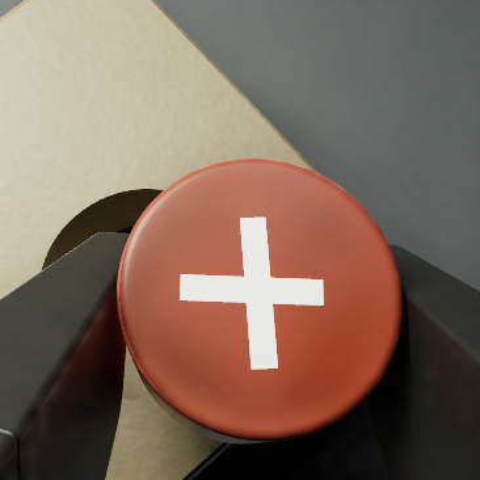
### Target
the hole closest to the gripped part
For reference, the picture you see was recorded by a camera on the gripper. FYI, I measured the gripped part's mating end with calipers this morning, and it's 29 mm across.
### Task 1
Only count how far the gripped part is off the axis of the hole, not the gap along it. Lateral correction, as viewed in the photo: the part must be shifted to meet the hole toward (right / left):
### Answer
Left
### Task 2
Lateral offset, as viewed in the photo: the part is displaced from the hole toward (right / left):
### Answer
Right
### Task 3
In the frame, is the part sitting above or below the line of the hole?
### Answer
Below
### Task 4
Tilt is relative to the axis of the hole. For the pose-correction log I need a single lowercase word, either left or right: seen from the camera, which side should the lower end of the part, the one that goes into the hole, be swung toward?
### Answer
right
